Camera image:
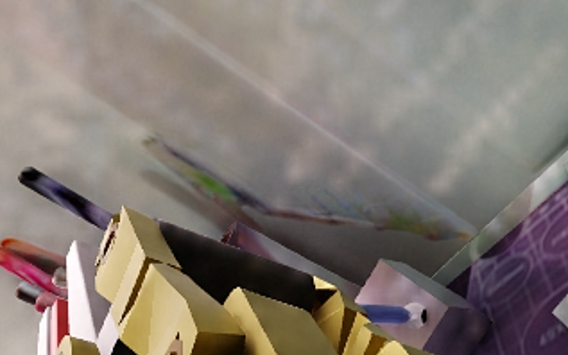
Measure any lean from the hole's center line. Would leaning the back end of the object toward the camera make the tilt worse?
No
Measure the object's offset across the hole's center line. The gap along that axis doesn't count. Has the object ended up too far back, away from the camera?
No
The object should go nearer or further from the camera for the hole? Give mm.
Further, 1.6 mm.
